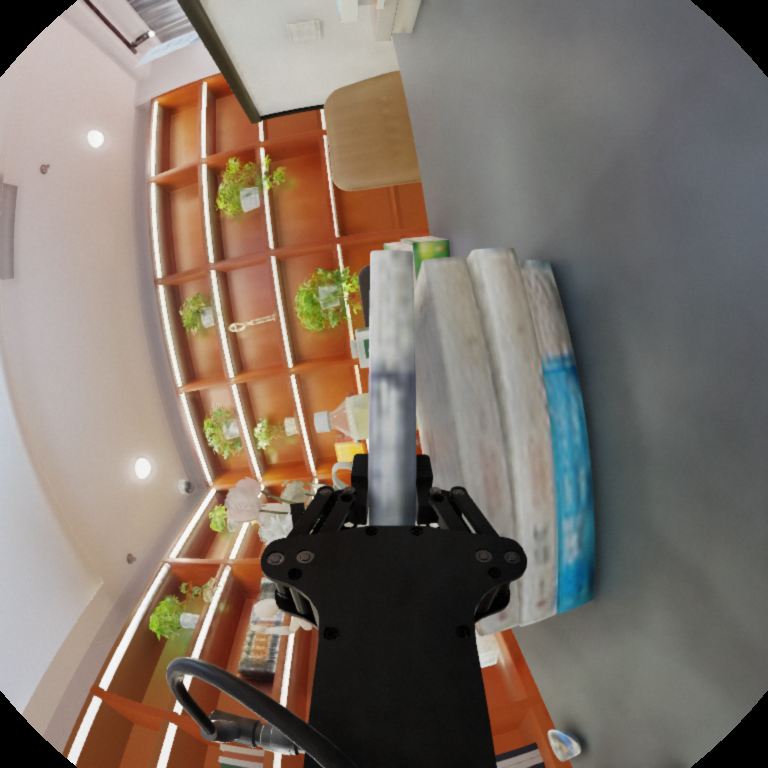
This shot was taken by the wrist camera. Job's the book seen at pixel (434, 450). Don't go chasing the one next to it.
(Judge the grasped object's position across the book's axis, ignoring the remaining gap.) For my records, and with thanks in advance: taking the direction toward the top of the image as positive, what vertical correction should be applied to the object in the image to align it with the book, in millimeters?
+7.6 mm
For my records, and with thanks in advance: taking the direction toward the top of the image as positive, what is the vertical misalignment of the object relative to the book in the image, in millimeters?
-7.6 mm
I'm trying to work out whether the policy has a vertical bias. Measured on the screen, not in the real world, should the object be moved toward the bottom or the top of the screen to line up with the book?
Top
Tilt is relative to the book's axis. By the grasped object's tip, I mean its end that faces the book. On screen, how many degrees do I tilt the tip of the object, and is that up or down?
9°, up
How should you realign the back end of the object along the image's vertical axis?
Tilt it down
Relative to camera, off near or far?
Near
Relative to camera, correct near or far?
Far
